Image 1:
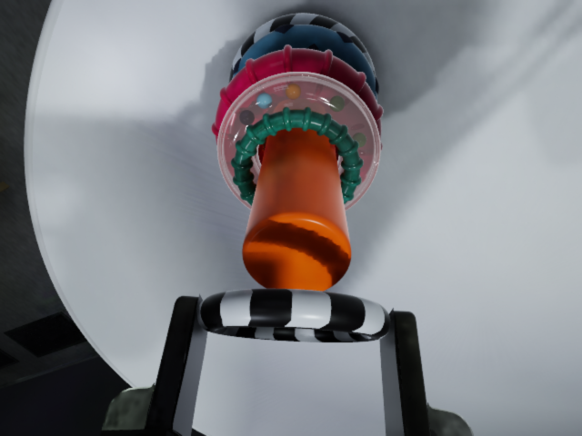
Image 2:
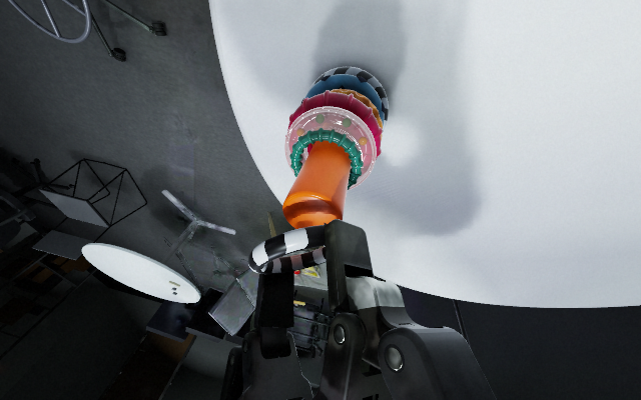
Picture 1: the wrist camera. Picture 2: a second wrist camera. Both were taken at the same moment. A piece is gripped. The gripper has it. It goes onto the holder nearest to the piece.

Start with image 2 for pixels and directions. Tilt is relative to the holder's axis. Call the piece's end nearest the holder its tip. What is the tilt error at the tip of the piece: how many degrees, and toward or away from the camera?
16° toward the camera
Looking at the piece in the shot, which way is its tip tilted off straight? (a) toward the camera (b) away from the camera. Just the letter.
a
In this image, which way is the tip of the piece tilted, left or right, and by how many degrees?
Left, 30 degrees
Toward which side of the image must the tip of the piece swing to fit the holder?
Right
